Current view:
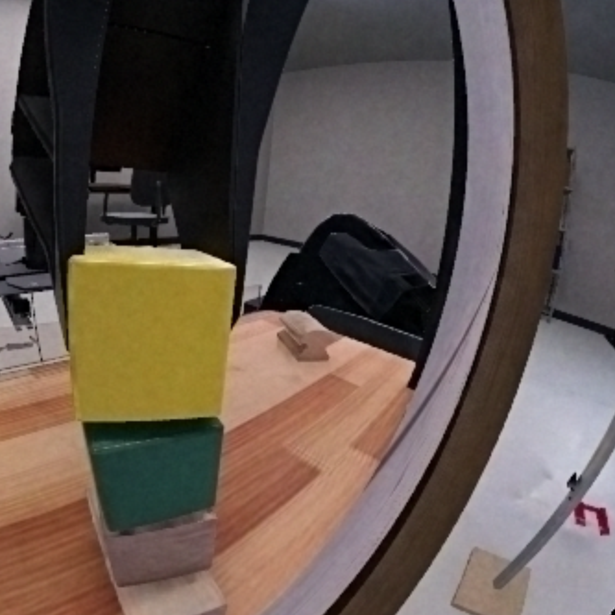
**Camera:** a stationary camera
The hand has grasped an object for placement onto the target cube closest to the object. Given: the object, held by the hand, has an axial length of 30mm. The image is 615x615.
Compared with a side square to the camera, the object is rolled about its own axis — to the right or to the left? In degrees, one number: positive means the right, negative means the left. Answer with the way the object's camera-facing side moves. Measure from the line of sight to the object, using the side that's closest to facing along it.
6
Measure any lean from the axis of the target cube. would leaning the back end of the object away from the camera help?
no
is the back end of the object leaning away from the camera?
yes
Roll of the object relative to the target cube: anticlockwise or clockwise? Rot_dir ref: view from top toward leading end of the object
clockwise
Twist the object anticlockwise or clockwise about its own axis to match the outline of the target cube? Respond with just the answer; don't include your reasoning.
anticlockwise
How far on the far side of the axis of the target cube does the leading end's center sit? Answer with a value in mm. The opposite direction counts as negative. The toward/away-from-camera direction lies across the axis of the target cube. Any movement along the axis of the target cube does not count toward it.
0.5
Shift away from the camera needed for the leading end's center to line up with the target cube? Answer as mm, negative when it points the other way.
-0.5
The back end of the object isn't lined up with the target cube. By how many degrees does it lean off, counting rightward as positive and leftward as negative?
+2°
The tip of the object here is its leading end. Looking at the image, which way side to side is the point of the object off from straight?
Left
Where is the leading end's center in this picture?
(142, 387)
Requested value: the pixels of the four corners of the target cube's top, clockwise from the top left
(73, 373), (178, 361), (227, 425), (88, 452)
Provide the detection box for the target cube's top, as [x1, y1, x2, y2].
[73, 361, 227, 452]
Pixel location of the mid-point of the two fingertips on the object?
(159, 334)
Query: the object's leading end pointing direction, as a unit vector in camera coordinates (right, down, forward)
[-0.10, 0.98, 0.19]
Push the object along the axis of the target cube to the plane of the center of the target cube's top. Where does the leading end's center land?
(142, 397)
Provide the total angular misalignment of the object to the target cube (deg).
5
